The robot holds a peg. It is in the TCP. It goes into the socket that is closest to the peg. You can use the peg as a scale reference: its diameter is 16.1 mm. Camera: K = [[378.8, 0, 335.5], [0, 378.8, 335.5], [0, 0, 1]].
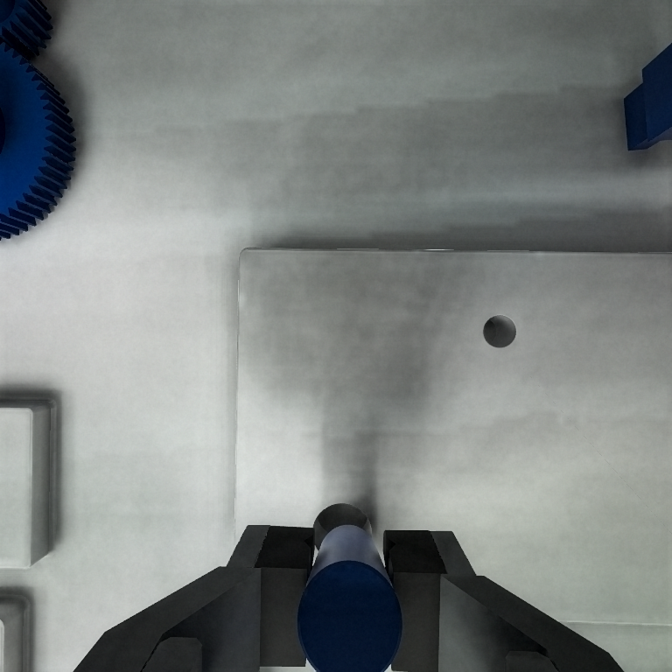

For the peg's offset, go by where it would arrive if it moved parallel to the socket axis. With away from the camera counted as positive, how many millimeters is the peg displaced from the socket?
4 mm

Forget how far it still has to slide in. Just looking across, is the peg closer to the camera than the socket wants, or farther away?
farther away

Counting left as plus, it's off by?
-2 mm

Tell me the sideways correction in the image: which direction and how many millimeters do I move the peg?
Left, 2 mm

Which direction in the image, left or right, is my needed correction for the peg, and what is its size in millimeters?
Left, 2 mm

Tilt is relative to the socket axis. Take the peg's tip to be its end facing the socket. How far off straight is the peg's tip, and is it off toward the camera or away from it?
21°, away from the camera

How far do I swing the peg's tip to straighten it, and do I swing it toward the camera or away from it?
21°, toward the camera
